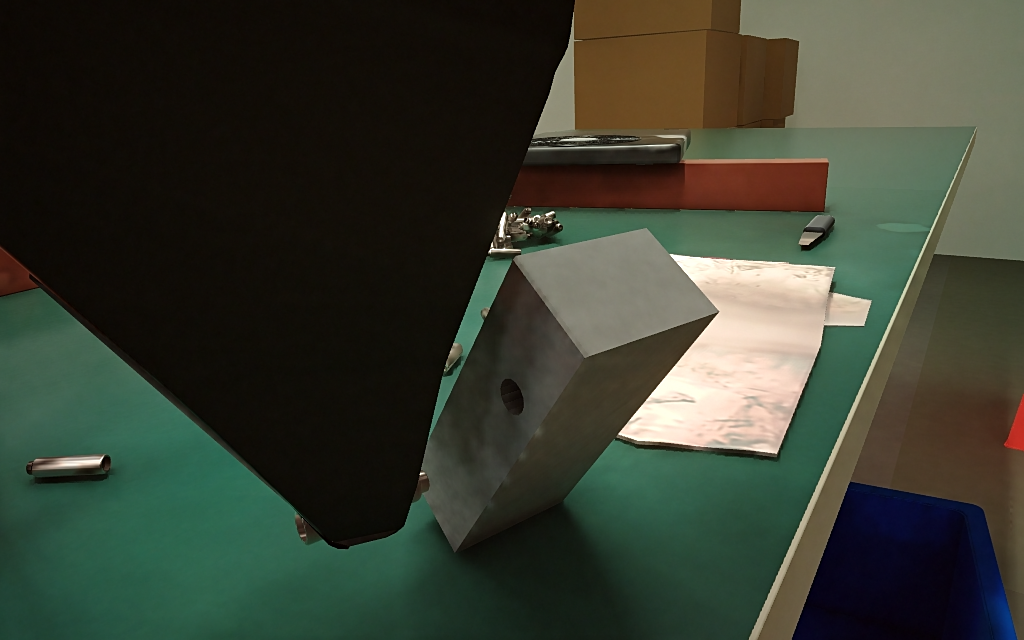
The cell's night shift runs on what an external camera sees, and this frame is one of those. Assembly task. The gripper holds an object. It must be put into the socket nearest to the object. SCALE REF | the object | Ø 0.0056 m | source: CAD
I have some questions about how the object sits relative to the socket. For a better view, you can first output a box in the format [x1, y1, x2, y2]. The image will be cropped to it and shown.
[250, 250, 610, 610]
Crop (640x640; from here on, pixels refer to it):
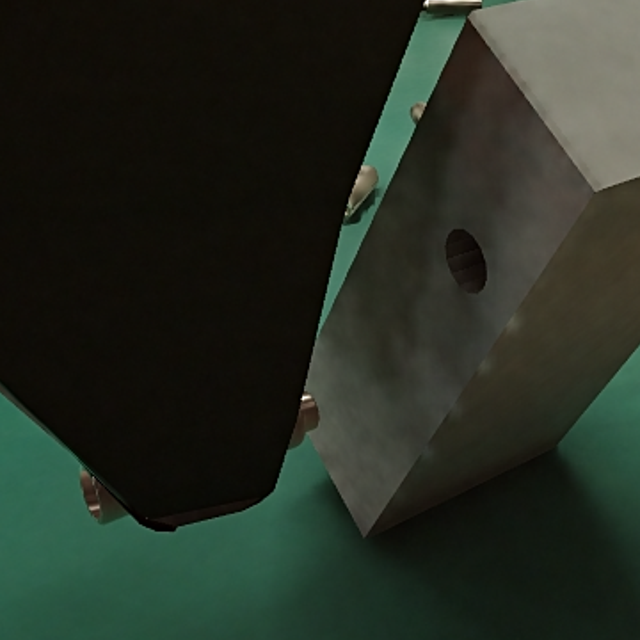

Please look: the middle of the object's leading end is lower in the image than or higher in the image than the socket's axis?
Lower

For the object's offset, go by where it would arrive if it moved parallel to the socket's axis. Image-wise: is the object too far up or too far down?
Too far down

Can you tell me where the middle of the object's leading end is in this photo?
[311, 408]

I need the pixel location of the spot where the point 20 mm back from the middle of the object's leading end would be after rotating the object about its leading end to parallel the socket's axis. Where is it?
[104, 492]

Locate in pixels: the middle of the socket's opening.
[465, 261]

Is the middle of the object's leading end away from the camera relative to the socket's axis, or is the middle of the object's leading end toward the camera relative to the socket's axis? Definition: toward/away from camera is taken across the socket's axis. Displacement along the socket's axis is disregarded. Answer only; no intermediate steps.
Away

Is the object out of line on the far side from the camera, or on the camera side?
On the far side from the camera, 4 mm.

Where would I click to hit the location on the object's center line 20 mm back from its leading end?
[102, 490]

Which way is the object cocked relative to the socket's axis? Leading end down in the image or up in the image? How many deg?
Down, 1°

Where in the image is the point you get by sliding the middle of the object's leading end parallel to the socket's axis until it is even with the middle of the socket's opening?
[471, 344]

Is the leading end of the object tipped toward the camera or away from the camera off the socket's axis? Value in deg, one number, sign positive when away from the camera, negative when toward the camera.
-1

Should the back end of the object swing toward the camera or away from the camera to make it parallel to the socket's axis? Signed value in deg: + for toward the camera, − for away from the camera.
1

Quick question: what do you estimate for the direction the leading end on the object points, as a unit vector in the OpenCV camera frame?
[0.81, -0.22, 0.55]
